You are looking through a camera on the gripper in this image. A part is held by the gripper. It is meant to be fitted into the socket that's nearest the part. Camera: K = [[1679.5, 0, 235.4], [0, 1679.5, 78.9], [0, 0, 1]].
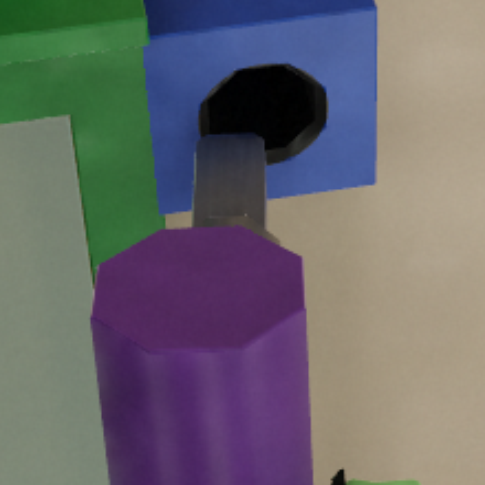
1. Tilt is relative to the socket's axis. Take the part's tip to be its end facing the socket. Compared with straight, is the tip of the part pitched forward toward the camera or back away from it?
The tip is pitched back away from the camera.
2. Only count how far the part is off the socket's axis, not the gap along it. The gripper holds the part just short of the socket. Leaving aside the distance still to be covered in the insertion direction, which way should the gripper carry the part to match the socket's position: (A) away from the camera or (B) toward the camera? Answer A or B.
B
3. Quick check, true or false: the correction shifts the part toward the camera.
True
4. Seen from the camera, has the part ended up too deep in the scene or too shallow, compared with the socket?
Too deep
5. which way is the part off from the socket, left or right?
left
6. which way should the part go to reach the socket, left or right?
right
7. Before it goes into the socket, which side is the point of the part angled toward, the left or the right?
It's angled toward the right.
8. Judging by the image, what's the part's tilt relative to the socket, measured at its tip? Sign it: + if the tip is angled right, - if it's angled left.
7°
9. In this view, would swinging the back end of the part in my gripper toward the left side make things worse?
Yes
